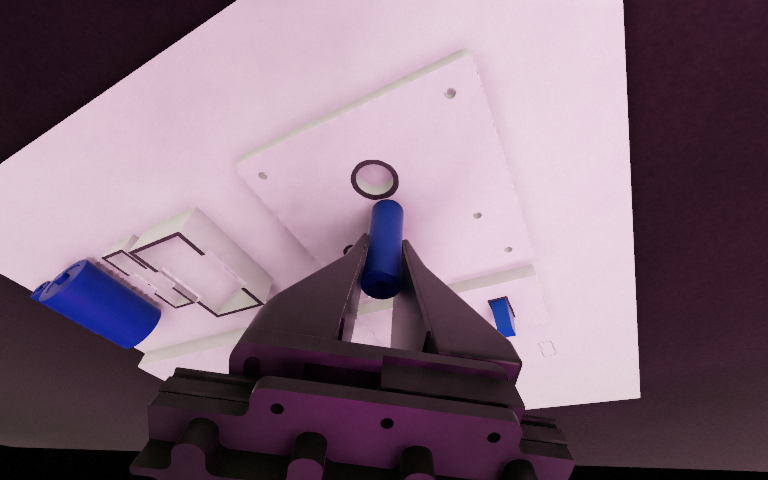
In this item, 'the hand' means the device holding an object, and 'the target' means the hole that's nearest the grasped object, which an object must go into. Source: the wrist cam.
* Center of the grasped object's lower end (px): [387, 212]
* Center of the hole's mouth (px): [374, 180]
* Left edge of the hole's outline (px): [355, 178]
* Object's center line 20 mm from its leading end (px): [385, 238]
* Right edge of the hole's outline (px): [393, 183]
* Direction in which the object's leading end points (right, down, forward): [0.06, -0.62, 0.78]
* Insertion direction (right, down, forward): [0.07, -0.70, 0.71]
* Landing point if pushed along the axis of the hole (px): [387, 210]
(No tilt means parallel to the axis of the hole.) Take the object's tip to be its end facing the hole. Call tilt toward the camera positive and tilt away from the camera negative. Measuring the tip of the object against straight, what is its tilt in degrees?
-6°
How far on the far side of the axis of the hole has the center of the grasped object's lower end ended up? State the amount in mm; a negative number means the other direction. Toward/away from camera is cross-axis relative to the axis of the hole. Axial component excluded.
16
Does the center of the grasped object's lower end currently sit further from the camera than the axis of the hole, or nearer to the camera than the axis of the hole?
Further
